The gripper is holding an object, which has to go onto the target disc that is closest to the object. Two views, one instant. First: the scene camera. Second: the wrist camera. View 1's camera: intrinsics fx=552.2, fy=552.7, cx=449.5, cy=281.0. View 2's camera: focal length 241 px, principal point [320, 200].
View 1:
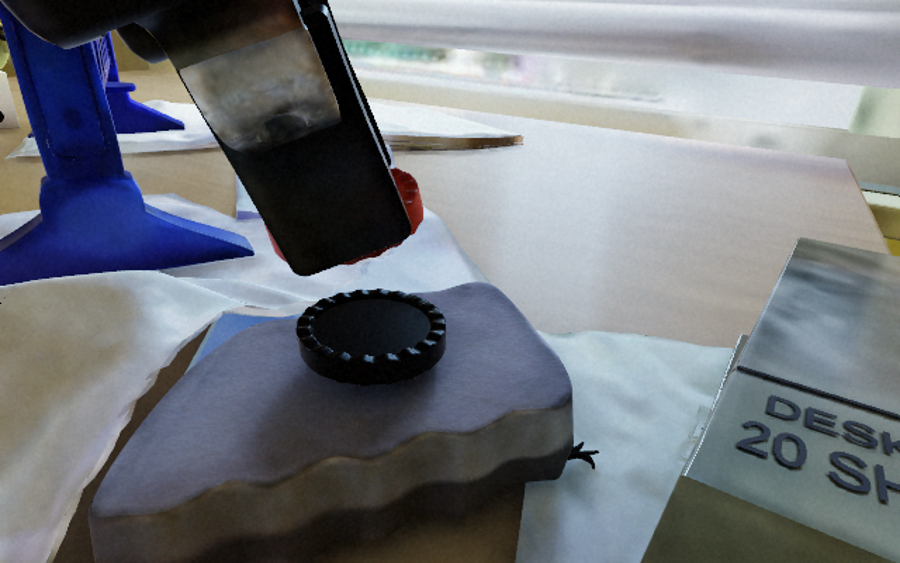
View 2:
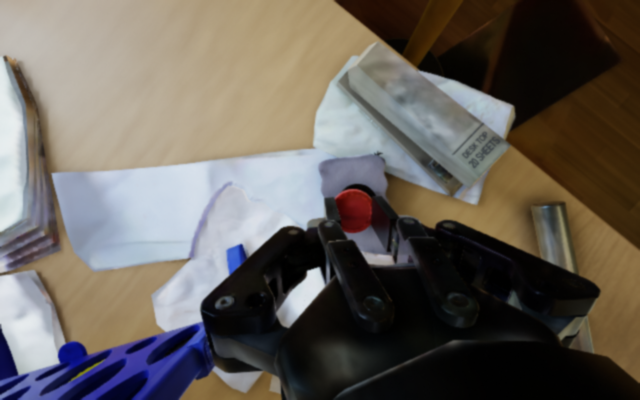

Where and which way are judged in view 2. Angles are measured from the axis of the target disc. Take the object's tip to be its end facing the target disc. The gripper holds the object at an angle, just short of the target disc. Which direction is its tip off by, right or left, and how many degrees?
Left, 6.8 degrees

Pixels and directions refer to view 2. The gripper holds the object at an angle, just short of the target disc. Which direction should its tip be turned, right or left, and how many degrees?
Right, 6.8 degrees

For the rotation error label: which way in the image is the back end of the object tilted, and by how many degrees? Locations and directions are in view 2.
Right, 6.8°

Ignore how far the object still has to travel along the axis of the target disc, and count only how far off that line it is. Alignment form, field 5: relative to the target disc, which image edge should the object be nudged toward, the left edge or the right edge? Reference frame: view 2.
Right edge

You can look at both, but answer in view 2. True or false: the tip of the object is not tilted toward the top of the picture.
False

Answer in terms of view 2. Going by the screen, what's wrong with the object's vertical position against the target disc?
It's low
